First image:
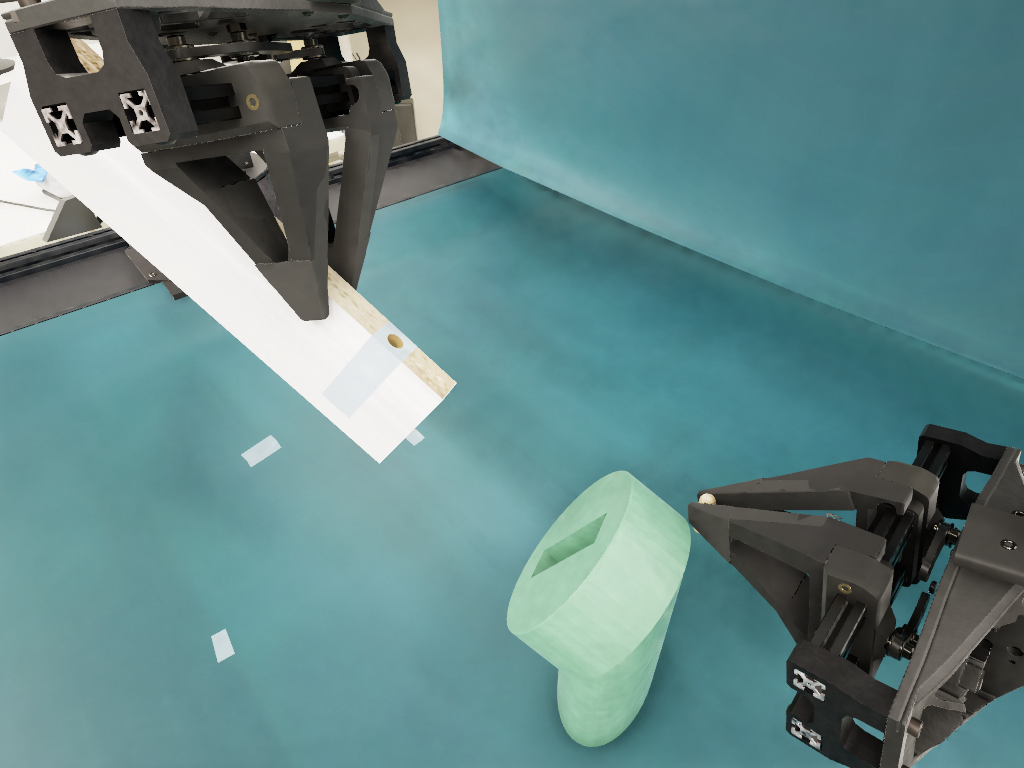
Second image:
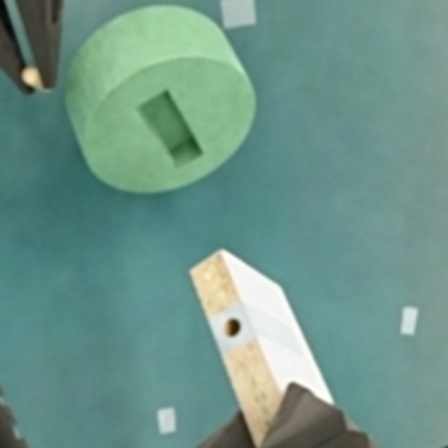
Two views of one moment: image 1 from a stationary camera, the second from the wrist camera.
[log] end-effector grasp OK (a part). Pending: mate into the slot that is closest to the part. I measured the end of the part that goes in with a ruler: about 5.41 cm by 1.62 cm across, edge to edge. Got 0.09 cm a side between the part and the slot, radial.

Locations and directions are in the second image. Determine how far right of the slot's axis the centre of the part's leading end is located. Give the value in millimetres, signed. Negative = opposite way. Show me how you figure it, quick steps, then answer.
Leading end at (238, 280), slot at (172, 132)
Gap along the axis ≈ 92.5 mm
Pushed straight in, it lands at (170, 131)
Its miss has a component of 0.7 px left
Scale that way ≈ 1.94 px/mm
Offset = 0.7 / 1.94 = 0.4 mm
Answer: -0.4
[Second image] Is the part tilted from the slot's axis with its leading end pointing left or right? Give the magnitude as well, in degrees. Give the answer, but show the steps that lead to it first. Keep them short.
Leading end at (238, 280)
30 mm back along its center line: (262, 336)
If it were straight, that would be at (264, 338)
The difference has a component of 1.6 px left
At about 2.35 px/mm, that's 1.6 / 2.35 = 0.7 mm
Its back end leans asin(0.7 / 30) = 1° that way, so its leading end points right
Answer: right, 1°
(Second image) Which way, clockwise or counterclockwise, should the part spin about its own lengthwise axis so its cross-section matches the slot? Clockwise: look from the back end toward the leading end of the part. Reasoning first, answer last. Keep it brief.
Across its leading end, its midline runs from (224, 289) to (253, 270)
Matched to the slot, that would run from (222, 287) to (254, 272)
So it's rolled about 14° counterclockwise
Answer: clockwise
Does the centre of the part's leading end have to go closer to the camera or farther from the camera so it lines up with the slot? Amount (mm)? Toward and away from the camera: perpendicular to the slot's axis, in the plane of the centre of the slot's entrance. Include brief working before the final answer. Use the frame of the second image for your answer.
The second image: leading end at (238, 280), slot at (172, 132)
The first image: leading end at (417, 424), slot at (567, 546)
Let g be the gap along the axis, d the offset away from the second image's camera, and s the offset to the right in the second image
s ≈ -0.4 mm
In the second image it looks 68.8 mm out along the axis: 0.76 g + 0.65 d = 68.8
In the first image it looks 88.0 mm out along the axis: 0.96 g + 0.26 d - 0.15 s = 88.0
Solving: g = 92.1 mm, d = -1.8 mm
Answer: farther, 1.8 mm
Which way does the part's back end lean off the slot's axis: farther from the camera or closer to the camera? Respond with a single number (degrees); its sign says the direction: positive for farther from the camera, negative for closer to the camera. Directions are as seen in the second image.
-4
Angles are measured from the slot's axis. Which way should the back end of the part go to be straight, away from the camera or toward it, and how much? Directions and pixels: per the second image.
Away from the camera, 4 degrees.
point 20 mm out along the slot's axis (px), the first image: (534, 521)
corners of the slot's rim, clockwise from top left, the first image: (544, 550), (607, 512), (594, 542), (530, 578)
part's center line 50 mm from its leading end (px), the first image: (335, 351)
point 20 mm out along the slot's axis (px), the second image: (185, 161)
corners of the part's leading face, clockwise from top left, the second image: (190, 271), (221, 250), (279, 287), (252, 304)
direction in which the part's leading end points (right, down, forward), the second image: [-0.33, -0.82, 0.46]
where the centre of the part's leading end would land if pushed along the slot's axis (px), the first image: (569, 545)
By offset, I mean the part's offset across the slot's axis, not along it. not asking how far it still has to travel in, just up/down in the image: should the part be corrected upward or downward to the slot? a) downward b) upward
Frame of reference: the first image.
a
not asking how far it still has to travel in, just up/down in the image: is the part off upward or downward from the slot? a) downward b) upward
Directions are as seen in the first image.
b
